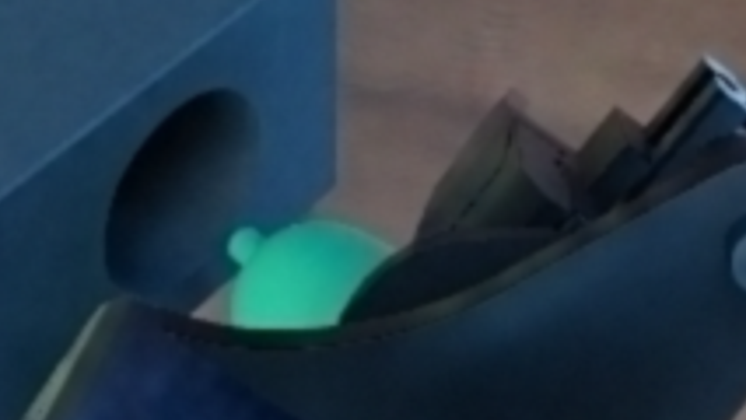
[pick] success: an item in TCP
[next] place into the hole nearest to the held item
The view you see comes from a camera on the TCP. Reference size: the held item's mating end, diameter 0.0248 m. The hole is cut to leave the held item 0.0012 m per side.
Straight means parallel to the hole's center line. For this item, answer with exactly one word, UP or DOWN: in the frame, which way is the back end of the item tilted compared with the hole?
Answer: DOWN
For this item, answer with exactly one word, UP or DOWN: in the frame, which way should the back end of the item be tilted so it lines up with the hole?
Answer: UP
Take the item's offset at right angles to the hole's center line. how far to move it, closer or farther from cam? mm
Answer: closer, 11 mm
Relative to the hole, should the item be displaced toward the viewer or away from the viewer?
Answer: Toward the viewer
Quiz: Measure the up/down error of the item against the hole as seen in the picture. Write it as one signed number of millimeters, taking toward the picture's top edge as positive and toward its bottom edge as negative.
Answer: -1 mm
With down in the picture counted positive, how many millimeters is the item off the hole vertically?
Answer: 1 mm
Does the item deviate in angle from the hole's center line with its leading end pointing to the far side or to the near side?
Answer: Far side
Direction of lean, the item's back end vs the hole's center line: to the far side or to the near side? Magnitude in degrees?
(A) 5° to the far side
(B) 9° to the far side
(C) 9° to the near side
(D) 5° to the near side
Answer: C
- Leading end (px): (239, 239)
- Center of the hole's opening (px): (185, 195)
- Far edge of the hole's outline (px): (232, 224)
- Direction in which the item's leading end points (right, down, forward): [-0.64, -0.57, 0.51]
